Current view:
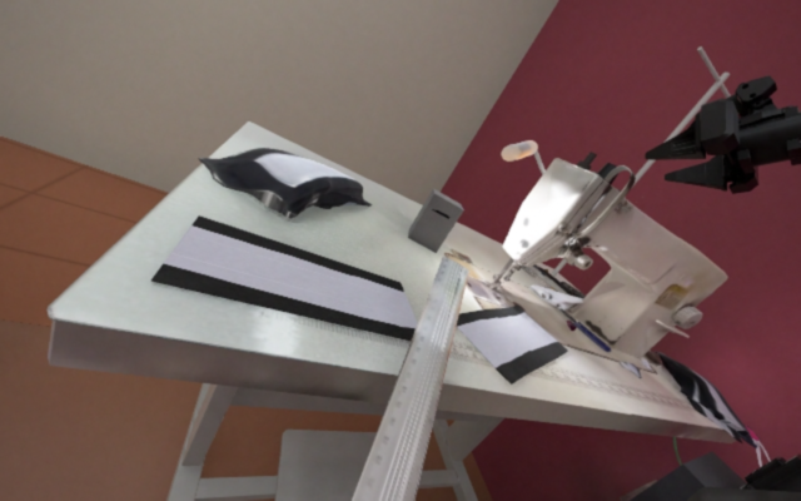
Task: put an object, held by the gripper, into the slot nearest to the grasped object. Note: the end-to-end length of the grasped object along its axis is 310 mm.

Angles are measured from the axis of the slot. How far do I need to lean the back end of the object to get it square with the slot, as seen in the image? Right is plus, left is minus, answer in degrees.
19°
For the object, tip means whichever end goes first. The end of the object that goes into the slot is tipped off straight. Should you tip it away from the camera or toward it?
away
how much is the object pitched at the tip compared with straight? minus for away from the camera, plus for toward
+8°
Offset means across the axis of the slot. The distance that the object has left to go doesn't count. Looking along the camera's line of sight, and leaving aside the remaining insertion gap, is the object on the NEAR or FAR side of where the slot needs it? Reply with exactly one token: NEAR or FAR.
NEAR
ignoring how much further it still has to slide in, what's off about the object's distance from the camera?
it's too close
